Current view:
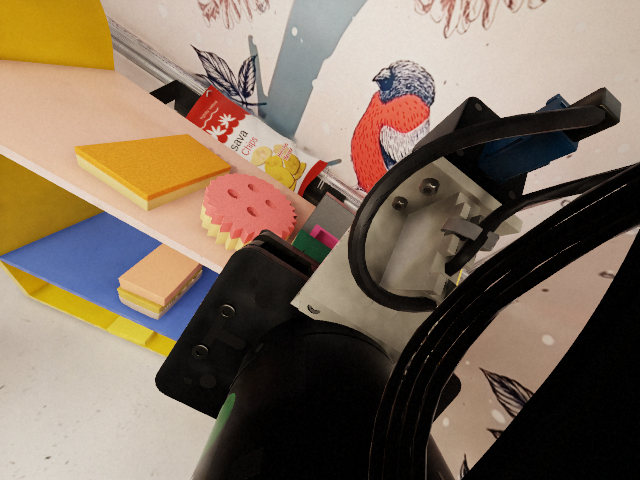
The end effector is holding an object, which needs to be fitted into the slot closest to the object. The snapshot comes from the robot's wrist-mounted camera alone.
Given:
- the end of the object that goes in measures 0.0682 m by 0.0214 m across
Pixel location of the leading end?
(319, 250)
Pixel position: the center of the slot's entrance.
(338, 252)
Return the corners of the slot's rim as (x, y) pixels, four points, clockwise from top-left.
(320, 229), (366, 262), (354, 274), (310, 243)
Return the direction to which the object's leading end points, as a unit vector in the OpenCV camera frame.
[0.05, -0.31, 0.95]
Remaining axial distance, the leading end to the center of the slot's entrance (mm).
Unclear at this size: about 0 to 10 mm. A closer look would settle it.
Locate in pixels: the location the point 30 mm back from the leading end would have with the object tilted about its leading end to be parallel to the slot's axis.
(317, 260)
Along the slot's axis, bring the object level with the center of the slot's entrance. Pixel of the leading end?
(319, 250)
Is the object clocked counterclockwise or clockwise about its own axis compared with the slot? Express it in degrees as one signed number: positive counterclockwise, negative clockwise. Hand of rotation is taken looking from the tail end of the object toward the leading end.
+1
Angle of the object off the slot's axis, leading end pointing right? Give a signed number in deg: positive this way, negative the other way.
-3
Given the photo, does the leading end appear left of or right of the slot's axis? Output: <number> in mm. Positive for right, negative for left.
-23
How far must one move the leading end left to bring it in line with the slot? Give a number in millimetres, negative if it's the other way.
-23
